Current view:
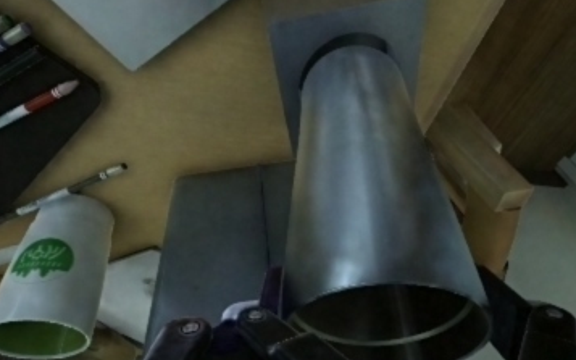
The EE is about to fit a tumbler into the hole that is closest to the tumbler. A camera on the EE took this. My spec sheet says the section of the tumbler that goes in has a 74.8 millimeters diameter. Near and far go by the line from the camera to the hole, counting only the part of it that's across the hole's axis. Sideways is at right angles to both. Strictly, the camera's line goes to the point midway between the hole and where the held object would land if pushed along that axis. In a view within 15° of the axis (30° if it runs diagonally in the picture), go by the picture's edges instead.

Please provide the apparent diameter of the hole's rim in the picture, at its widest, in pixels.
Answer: 108 px
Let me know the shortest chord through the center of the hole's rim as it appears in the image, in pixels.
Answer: 89 px
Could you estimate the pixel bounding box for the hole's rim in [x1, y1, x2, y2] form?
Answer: [299, 32, 400, 128]
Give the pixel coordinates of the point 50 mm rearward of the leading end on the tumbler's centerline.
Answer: (356, 133)
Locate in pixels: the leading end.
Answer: (352, 95)
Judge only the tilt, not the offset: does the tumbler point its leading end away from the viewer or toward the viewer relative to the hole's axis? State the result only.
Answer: away
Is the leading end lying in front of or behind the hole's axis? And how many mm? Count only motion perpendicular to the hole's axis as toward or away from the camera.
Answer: in front, 1 mm
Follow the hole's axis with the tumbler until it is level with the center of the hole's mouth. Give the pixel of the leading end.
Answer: (347, 85)
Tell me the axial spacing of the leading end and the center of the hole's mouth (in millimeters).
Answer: 14 mm
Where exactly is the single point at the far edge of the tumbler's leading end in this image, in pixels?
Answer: (368, 133)
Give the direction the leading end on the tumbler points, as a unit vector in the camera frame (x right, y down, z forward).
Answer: [0.03, -0.71, 0.70]
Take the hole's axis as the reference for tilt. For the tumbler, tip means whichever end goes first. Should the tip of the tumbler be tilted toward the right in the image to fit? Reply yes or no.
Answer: no
